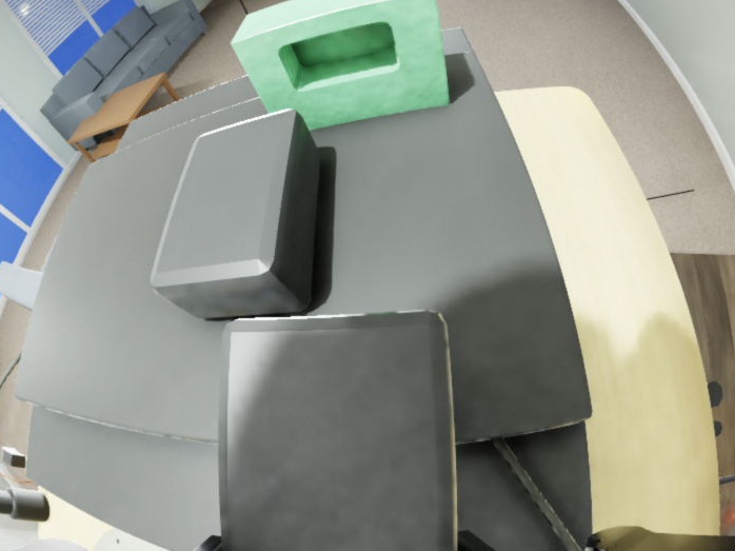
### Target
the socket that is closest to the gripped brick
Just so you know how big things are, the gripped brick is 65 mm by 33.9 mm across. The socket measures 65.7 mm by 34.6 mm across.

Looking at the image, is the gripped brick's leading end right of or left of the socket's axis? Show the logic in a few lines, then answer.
Leading end at [337, 324], socket at [339, 57]
Gap along the axis ≈ 153.8 mm
Pushed straight in, it lands at [345, 58]
Its miss has a component of 6.6 px right
Scale that way ≈ 1.75 px/mm
Offset = 6.6 / 1.75 = 3.8 mm
Answer: right
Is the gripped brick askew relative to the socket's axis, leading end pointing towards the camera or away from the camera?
towards
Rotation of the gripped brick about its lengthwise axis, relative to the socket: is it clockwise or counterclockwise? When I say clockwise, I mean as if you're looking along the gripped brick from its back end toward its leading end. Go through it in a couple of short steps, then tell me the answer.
Across its leading end, its midline runs from [245, 327] to [437, 317]
Matched to the socket, that would run from [250, 329] to [437, 315]
So it's rolled about 6° clockwise
Answer: clockwise
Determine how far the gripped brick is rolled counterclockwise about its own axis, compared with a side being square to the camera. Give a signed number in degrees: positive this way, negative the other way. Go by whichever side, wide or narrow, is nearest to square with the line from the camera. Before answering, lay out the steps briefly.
Across its leading end, its midline runs from [245, 327] to [437, 317]
Square to the camera, that would run from [239, 322] to [434, 322]
So it's rolled about 12° counterclockwise
Answer: 12
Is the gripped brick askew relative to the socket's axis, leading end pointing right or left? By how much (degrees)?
left, 1 deg
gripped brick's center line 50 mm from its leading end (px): [339, 486]
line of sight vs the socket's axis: 30 deg
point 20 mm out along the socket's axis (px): [337, 75]
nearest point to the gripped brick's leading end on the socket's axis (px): [324, 323]
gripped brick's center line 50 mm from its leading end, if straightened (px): [335, 489]
